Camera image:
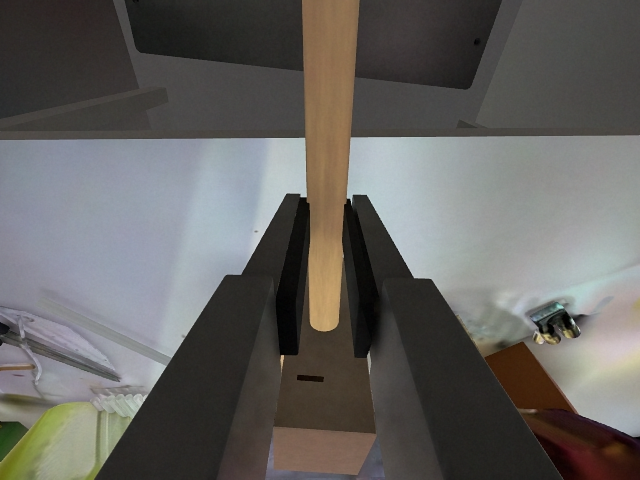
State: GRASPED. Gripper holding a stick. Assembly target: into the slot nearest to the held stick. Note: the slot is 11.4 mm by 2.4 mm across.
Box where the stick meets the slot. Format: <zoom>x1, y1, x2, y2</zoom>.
<zoom>200, 230, 400, 430</zoom>
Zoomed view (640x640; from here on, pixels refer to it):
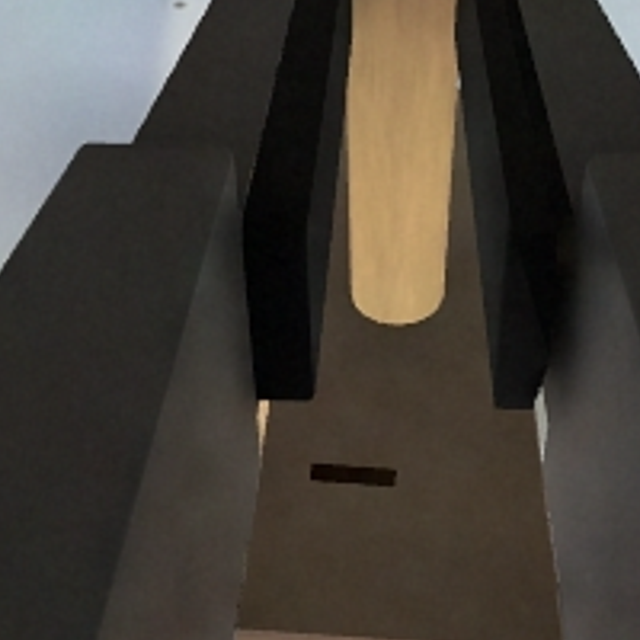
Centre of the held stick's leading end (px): [396, 320]
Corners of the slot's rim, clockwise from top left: [311, 462], [396, 469], [396, 487], [309, 480]
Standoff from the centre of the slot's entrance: 26 mm
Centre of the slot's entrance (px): [353, 475]
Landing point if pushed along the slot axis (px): [377, 440]

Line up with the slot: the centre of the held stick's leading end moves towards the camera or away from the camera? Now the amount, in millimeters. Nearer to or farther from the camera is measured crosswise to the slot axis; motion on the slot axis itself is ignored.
5 mm towards

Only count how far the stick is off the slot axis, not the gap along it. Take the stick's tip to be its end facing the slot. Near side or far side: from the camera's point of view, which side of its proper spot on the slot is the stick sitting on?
Far side
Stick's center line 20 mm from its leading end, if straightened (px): [415, 202]
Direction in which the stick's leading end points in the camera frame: [-0.01, 0.83, 0.56]

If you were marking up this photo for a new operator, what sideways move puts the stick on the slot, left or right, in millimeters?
Left, 3 mm

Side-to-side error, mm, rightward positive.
3 mm

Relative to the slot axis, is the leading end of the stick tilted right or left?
Right

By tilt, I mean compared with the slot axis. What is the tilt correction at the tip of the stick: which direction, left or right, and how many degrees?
Left, 5°
